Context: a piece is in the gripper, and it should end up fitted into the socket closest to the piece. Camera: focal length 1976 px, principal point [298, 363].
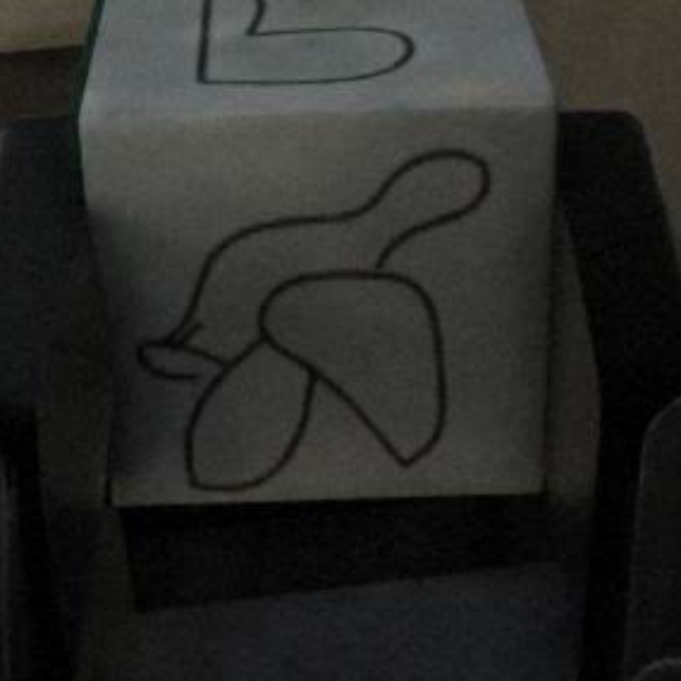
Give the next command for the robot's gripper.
Swing the piece's tail end 6° towards the camera, pivoting on its leading end. Twist it 9° counterclockwise, as seen from its tail end. Then push it straight in.

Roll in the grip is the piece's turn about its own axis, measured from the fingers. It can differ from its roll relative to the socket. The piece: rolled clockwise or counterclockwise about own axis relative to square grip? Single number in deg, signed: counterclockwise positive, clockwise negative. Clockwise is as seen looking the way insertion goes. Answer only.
1
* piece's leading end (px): [318, 400]
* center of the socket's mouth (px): [321, 460]
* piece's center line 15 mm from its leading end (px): [312, 222]
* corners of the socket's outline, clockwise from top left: [99, 375], [481, 333], [574, 558], [129, 614]
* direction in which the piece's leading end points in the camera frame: [0.04, 0.87, 0.49]

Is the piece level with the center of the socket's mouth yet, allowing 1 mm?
no
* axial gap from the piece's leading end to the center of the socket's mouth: 6.2 mm
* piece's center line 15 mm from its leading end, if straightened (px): [314, 232]
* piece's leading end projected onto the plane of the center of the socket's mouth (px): [320, 463]
